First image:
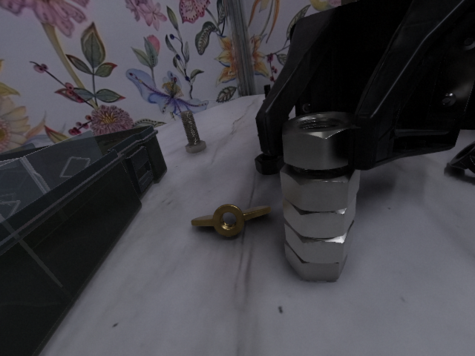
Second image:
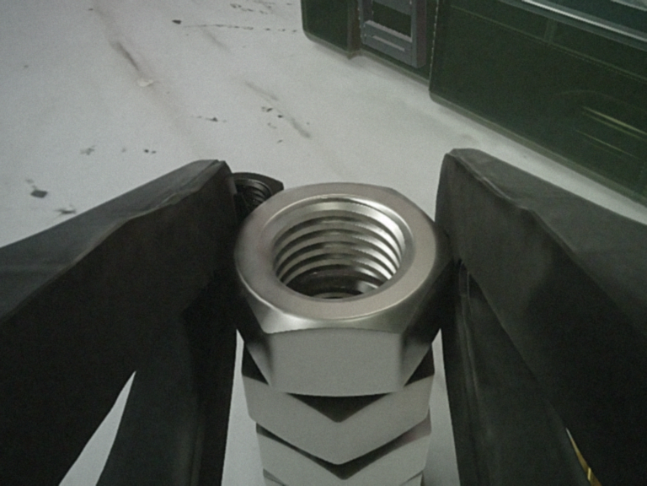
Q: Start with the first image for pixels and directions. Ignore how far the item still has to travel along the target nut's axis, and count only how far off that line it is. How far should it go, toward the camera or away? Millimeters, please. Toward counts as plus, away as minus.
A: +1.6 mm
